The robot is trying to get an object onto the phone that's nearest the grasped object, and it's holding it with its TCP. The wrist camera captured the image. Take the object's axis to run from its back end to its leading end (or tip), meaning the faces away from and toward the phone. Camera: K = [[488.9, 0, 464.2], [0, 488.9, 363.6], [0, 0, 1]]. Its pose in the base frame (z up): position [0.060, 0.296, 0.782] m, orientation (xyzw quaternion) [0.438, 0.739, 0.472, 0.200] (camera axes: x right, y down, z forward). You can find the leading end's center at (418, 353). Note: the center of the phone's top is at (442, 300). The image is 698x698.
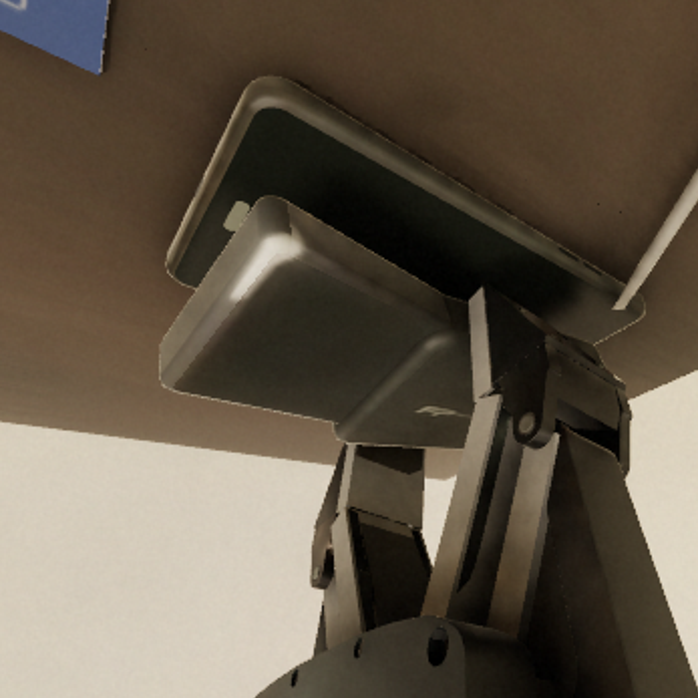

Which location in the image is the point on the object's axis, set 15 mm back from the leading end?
(430, 394)

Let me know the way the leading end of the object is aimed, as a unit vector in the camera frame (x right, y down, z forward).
[-0.28, -0.82, 0.50]

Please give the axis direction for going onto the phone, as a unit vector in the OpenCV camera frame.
[-0.12, -0.87, 0.48]

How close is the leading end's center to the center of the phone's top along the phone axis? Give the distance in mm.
19.1 mm

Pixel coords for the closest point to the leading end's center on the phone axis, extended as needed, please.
(448, 349)

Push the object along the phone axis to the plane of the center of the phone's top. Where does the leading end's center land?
(414, 303)

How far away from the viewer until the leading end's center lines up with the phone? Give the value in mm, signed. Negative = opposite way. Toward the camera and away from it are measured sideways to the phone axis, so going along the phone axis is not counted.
-0.3

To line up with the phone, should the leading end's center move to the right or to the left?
right

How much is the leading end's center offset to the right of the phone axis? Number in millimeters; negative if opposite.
-9.5

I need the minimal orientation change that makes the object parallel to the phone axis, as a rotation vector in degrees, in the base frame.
[7, 8, 0]

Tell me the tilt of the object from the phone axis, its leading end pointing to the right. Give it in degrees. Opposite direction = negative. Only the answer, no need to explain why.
-10

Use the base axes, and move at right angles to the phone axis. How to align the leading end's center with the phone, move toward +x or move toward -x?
-x

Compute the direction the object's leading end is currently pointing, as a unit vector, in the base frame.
[0.13, -0.11, -0.98]
